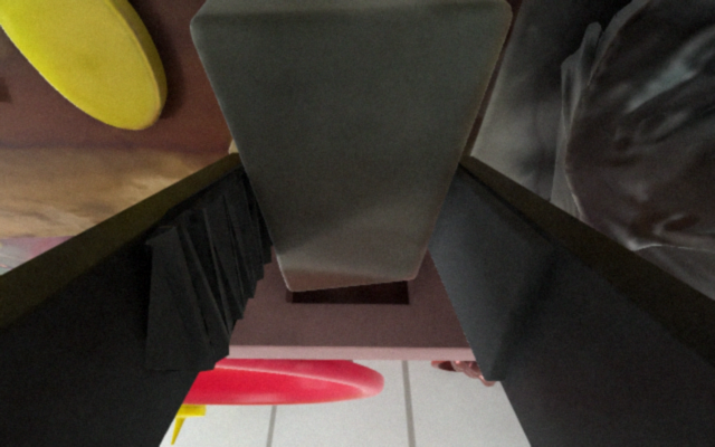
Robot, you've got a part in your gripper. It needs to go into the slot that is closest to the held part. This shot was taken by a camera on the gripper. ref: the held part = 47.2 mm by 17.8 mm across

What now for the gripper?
Swing the part's rear end 2.9° toward the camera, pivoting on its leading end. Roll it 7.0° clockwise, as seen from its rear end. Shift the part 3 mm toward the camera. Then slide it straight in.
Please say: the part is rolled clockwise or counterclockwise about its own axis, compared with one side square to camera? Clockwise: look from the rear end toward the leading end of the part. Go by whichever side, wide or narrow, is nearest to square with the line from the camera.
counterclockwise
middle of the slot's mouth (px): [350, 279]
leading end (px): [350, 266]
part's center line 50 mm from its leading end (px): [349, 162]
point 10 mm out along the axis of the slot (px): [350, 267]
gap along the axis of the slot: 5 mm
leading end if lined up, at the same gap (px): [350, 273]
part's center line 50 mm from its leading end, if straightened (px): [348, 169]
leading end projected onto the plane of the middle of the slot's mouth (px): [350, 272]
